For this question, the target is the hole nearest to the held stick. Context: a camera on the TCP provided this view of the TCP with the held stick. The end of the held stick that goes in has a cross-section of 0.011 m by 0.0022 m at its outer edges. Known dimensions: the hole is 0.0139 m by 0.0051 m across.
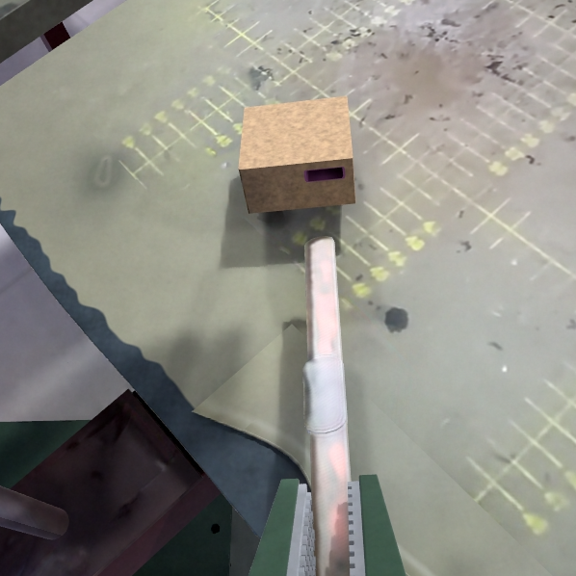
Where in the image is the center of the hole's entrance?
[324, 174]
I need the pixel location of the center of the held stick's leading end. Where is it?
[319, 238]
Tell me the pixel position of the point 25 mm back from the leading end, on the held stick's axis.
[321, 290]
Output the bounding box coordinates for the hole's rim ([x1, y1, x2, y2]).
[305, 167, 343, 181]
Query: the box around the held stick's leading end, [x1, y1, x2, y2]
[306, 234, 331, 242]
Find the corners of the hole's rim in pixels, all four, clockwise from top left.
[305, 170], [342, 167], [343, 178], [307, 181]
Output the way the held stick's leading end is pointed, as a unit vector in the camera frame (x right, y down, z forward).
[0.01, -0.77, 0.63]
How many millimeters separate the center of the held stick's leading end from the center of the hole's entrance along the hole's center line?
25 mm
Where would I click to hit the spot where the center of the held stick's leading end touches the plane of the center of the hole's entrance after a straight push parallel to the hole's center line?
[317, 194]
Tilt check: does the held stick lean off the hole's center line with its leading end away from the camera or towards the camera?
towards
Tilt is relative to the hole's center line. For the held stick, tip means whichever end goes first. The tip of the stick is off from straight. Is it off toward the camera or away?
toward
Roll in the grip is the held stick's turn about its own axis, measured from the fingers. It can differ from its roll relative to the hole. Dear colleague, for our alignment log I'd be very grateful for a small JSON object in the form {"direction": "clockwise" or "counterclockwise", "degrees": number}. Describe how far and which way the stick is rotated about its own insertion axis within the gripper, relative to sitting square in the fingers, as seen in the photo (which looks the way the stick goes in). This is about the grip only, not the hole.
{"direction": "counterclockwise", "degrees": 10}
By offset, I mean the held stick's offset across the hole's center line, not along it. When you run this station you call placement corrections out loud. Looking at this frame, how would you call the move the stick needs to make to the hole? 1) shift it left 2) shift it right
2
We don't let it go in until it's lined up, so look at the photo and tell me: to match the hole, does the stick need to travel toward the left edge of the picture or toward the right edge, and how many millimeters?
Toward the right edge, 3 mm
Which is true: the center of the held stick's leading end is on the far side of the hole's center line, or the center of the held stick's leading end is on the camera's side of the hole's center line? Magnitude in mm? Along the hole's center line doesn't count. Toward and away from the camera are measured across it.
far side, 10 mm
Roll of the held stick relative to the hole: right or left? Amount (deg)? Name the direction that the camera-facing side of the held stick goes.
left, 9 deg
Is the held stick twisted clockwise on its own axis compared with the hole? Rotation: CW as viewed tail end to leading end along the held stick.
no
